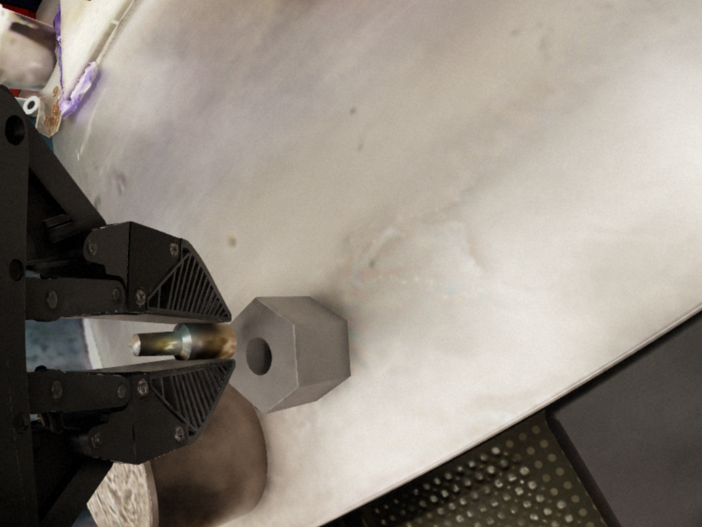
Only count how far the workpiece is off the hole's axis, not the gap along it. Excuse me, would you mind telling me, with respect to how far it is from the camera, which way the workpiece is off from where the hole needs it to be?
Too far from the camera
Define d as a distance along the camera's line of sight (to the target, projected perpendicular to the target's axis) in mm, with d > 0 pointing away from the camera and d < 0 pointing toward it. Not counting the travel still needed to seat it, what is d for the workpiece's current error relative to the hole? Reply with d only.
7
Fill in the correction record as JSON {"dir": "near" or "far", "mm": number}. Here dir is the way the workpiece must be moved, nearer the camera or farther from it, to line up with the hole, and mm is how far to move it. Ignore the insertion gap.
{"dir": "near", "mm": 7}
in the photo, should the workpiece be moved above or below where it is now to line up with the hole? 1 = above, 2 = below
2
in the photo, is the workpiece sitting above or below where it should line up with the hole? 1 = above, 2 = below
1
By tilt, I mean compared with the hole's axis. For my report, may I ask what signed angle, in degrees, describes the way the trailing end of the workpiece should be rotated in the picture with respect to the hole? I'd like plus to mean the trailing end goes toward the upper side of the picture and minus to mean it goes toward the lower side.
-2°
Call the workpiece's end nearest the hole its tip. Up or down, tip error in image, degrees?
Down 2°
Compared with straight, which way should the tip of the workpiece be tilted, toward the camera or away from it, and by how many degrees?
Away from the camera, 2°
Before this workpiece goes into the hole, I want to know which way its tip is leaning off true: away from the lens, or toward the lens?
Toward the lens
